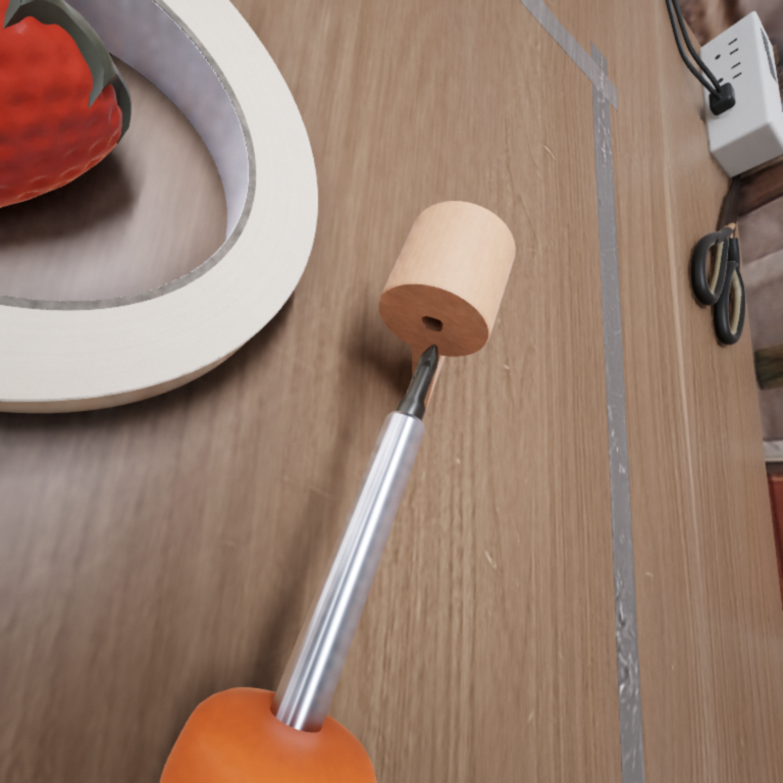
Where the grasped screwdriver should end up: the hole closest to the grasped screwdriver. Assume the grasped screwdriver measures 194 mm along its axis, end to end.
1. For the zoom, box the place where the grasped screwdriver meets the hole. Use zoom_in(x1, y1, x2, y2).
zoom_in(300, 280, 500, 480)
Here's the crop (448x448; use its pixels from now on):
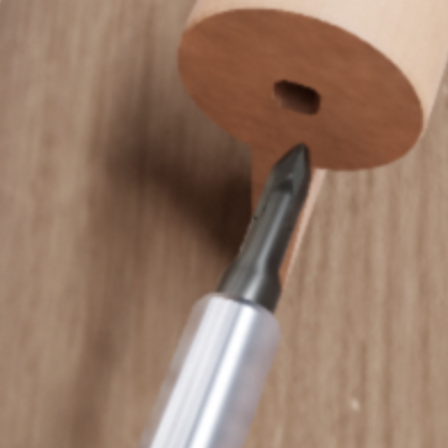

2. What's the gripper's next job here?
Swing the grasped screwdriver's rear end 2° farther from the camera, pivoting on its leading end. Move the grasped screwdriver 2.4 mm left and 3.1 mm farther from the camera. Then push it straight in.

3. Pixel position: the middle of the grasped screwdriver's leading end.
(302, 146)

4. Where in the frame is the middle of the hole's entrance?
(296, 98)

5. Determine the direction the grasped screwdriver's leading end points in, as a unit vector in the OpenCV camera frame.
[0.35, -0.84, 0.41]

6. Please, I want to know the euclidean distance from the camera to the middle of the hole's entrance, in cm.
9.6 cm

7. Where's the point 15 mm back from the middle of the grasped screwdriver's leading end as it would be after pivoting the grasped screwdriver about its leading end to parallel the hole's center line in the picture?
(253, 277)

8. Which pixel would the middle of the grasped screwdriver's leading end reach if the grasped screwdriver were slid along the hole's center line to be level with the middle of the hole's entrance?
(323, 90)
